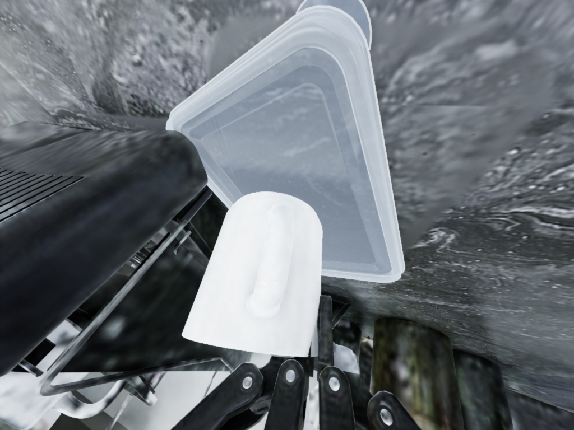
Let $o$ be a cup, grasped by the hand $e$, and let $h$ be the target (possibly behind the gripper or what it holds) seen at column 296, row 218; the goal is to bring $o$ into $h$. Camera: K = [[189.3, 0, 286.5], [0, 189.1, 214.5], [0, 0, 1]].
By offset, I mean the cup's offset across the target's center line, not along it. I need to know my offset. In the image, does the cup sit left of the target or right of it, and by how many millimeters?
Left of it, 16 mm

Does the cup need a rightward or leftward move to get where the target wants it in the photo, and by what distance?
Rightward, 16 mm

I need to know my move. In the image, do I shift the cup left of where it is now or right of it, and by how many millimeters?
Right of it, 16 mm

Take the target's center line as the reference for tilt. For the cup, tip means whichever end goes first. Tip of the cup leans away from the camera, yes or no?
No

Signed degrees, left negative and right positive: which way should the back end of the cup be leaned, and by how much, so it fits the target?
-14°

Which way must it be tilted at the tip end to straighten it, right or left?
right

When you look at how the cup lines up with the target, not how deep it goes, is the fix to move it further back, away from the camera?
Yes
